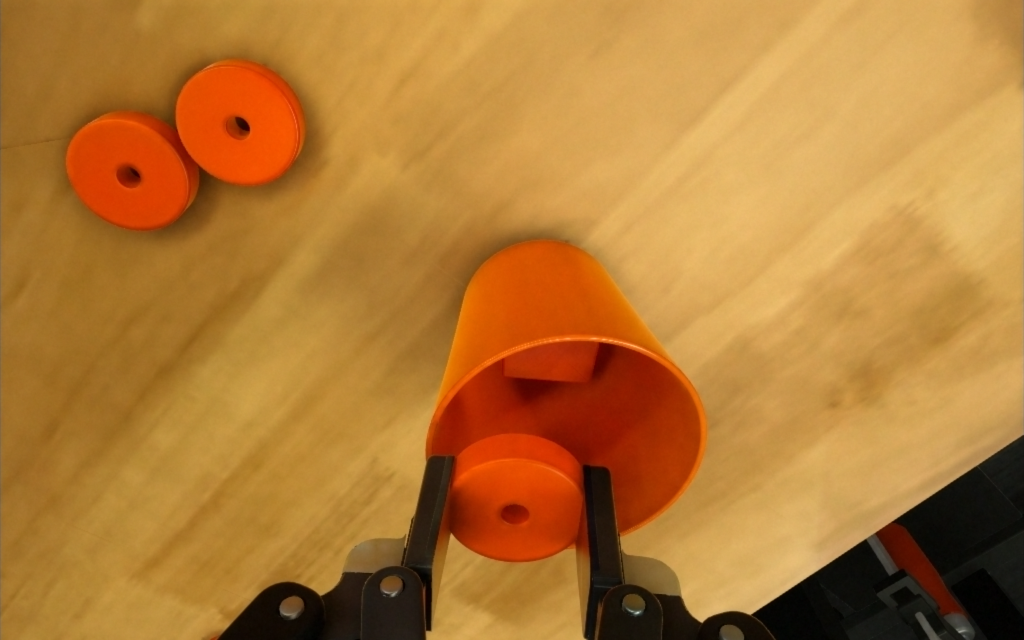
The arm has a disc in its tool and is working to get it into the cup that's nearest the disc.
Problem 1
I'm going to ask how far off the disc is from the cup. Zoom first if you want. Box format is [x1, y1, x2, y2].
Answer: [160, 50, 750, 640]
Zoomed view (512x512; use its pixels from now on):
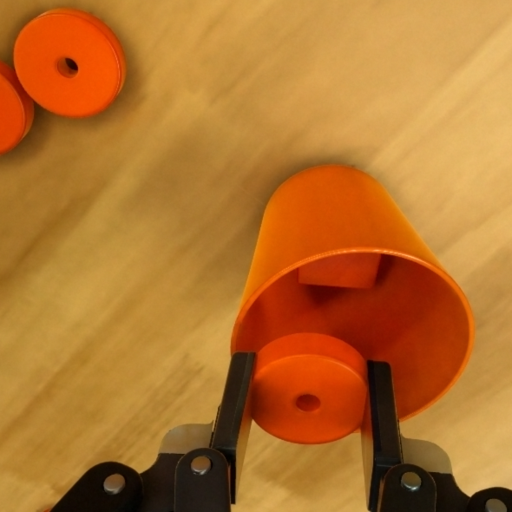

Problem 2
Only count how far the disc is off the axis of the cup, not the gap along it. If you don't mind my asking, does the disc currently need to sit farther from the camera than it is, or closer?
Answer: farther

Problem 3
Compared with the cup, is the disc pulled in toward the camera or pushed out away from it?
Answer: Pulled in

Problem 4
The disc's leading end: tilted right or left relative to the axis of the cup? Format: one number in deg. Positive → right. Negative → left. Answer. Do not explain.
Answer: 6

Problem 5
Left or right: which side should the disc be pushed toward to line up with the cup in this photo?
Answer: right

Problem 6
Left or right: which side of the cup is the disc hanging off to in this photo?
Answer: left

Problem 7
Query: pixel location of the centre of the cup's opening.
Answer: [353, 350]

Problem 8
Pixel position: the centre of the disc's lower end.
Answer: [309, 378]

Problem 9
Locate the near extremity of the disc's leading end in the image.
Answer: [301, 331]

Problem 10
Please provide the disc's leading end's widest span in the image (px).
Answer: 121 px

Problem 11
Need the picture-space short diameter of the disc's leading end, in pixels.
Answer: 88 px

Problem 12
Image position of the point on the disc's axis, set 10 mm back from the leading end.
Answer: [308, 403]

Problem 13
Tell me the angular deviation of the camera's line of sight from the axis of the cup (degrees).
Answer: 43°

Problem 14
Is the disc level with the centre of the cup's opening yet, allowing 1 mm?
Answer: No

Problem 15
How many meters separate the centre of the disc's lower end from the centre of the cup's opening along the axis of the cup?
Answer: 0.0118 m

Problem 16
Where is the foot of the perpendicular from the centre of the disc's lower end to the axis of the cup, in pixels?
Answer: [358, 377]

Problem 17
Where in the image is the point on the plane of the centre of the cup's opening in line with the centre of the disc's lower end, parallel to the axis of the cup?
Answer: [306, 351]
